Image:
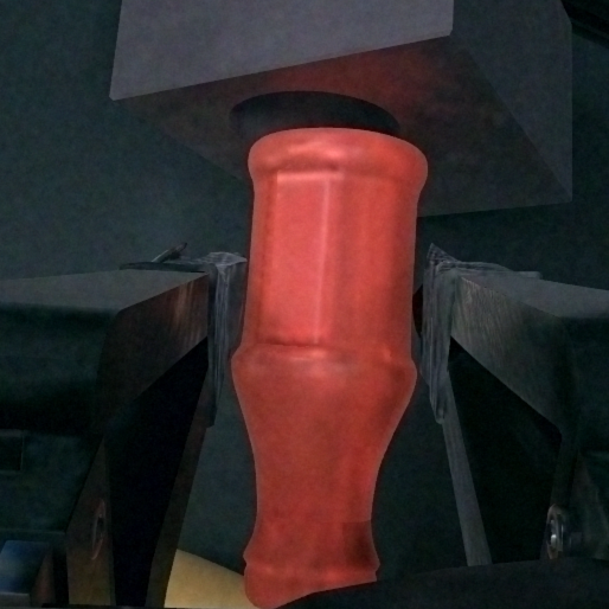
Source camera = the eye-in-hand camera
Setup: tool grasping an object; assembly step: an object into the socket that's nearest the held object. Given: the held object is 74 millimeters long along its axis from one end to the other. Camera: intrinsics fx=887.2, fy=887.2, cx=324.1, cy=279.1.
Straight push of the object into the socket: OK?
Not yet. Swing the object's back end 6° closer to the camera, pivoting on its leading end. Move the object 4.6 mm left and 11.0 mm farther from the camera. Then push it straight in.

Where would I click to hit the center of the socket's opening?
[314, 127]

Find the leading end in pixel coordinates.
[338, 151]

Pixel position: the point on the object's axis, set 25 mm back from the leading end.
[329, 297]

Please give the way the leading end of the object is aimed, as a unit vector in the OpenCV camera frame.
[0.06, -0.99, 0.15]

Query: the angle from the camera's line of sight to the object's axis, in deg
73

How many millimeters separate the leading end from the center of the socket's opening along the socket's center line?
8.8 mm

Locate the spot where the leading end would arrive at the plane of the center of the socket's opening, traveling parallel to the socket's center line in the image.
[341, 103]

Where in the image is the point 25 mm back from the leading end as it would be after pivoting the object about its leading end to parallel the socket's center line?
[329, 294]
